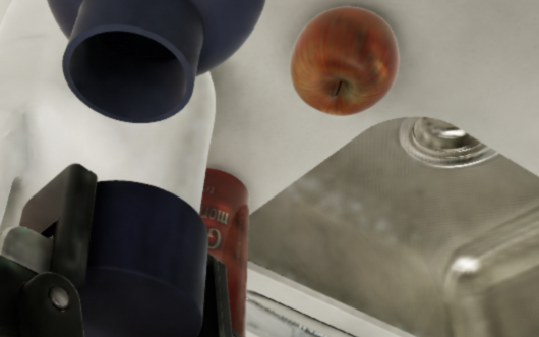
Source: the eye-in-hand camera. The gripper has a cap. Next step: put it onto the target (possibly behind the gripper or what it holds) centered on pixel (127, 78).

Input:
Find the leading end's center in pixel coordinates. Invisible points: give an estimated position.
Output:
(128, 231)
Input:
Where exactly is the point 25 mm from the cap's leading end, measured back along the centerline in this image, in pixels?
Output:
(114, 314)
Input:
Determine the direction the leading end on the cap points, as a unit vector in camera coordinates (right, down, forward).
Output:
[0.10, -0.72, 0.68]
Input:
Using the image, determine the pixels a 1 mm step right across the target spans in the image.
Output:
3.7
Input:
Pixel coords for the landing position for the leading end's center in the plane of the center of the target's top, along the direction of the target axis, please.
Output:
(150, 135)
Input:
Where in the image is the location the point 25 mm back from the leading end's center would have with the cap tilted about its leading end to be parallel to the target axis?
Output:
(109, 317)
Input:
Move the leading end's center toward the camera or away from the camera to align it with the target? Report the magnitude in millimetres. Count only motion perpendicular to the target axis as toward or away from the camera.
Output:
Toward, 21.0 mm
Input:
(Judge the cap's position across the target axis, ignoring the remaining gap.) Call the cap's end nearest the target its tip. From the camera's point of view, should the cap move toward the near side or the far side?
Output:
Toward the near side.
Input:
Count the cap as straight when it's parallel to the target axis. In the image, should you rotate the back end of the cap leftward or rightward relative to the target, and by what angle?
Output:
Leftward, 2°
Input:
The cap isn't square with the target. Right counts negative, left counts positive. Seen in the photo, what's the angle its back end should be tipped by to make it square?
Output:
2°
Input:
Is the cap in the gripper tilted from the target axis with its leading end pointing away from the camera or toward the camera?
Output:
Away
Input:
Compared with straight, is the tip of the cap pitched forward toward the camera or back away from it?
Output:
The tip is pitched back away from the camera.
